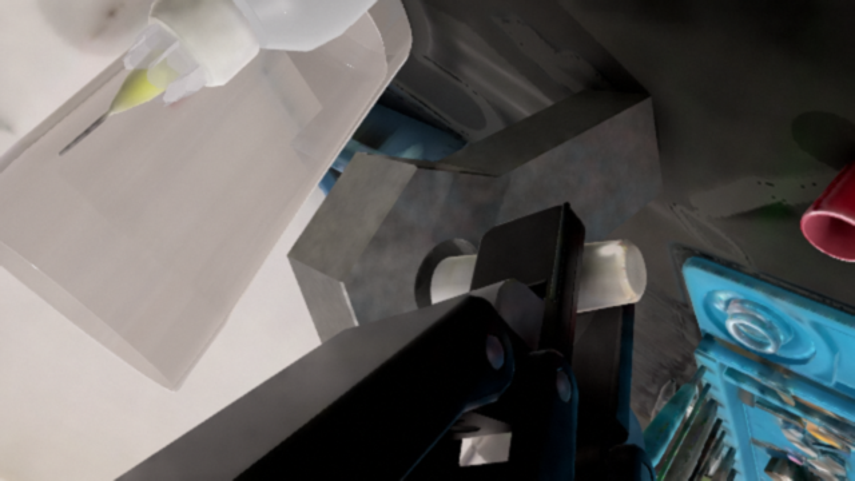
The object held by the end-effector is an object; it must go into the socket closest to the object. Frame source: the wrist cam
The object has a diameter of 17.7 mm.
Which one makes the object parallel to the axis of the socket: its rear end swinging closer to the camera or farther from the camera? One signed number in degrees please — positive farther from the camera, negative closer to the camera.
-6

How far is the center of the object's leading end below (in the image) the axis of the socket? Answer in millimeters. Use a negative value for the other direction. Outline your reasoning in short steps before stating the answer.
Leading end at (453, 295), socket at (450, 281)
Gap along the axis ≈ 4.2 mm
Pushed straight in, it lands at (442, 290)
Its miss has a component of 11.2 px down in the image
Scale that way ≈ 4.25 px/mm
Offset = 11.2 / 4.25 = 2.6 mm
=> +2.6

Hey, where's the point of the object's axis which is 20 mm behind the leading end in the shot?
(527, 285)

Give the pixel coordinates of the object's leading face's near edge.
(429, 284)

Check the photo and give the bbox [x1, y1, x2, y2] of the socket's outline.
[414, 239, 483, 324]

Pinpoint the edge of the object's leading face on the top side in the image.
(456, 258)

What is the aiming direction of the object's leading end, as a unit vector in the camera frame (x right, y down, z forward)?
[-0.77, 0.16, 0.62]

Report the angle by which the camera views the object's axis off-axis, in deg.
53

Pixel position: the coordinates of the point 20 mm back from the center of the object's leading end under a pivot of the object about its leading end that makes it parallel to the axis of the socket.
(513, 321)
